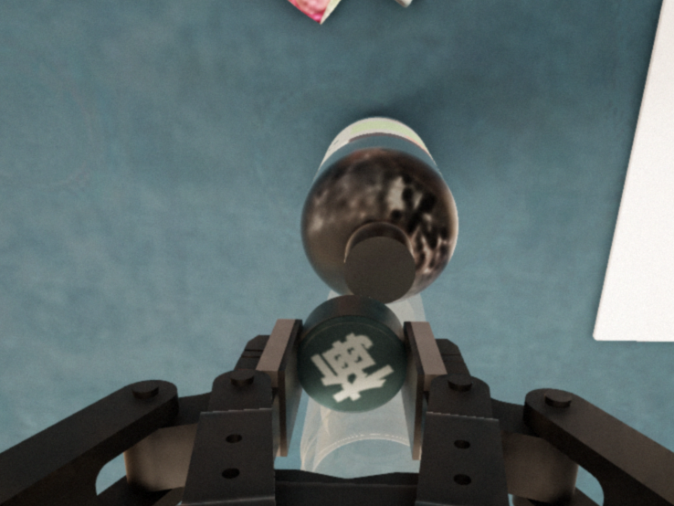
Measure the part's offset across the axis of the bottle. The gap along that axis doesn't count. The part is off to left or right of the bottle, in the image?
Left

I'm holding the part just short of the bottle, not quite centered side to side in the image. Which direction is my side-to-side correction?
Rightward.

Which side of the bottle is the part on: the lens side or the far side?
the far side

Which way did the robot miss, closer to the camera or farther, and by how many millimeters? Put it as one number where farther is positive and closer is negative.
+9.3 mm

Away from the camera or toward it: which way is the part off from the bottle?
away
